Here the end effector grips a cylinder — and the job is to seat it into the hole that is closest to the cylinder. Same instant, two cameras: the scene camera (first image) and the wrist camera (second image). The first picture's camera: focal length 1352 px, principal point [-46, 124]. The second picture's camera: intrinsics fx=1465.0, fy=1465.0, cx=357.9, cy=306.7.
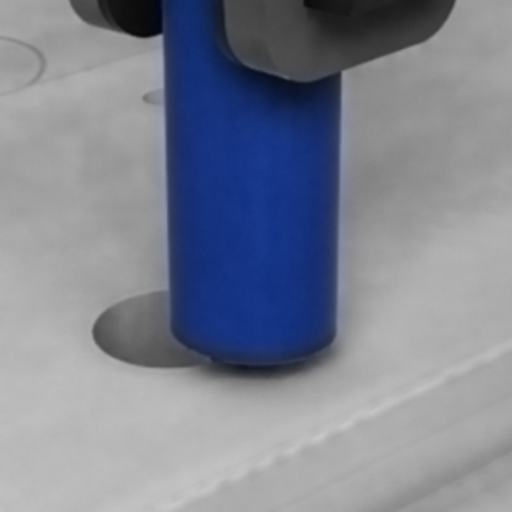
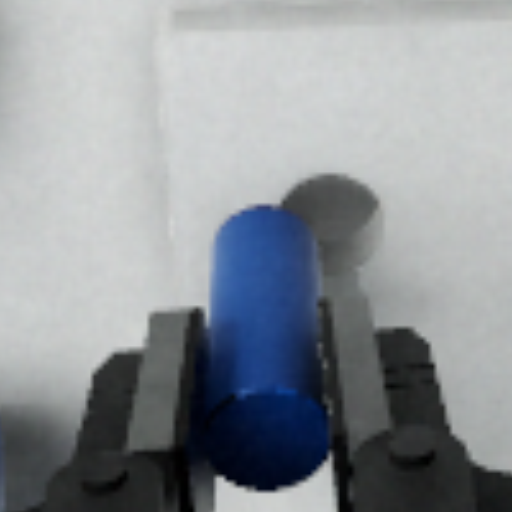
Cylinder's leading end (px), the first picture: [252, 329]
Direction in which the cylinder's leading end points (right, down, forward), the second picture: [-0.06, -0.52, 0.85]
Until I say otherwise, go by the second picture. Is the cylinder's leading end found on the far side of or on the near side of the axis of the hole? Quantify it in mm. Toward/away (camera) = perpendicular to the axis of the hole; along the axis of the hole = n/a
Far side, 3 mm
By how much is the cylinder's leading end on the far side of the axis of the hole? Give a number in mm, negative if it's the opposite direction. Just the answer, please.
+3
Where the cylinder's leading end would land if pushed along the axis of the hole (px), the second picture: [265, 243]
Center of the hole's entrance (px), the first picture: [172, 325]
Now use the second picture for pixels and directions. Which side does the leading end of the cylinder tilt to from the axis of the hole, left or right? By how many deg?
Left, 1°
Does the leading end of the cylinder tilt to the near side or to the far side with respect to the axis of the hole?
Near side
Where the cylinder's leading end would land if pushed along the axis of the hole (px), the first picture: [253, 355]
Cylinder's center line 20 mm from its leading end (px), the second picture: [265, 319]
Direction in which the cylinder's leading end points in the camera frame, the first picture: [0.07, 0.95, 0.29]
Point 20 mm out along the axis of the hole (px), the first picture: [158, 150]
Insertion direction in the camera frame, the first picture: [0.13, 0.93, 0.34]
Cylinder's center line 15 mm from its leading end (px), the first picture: [251, 187]
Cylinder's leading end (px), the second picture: [265, 250]
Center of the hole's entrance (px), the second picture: [330, 226]
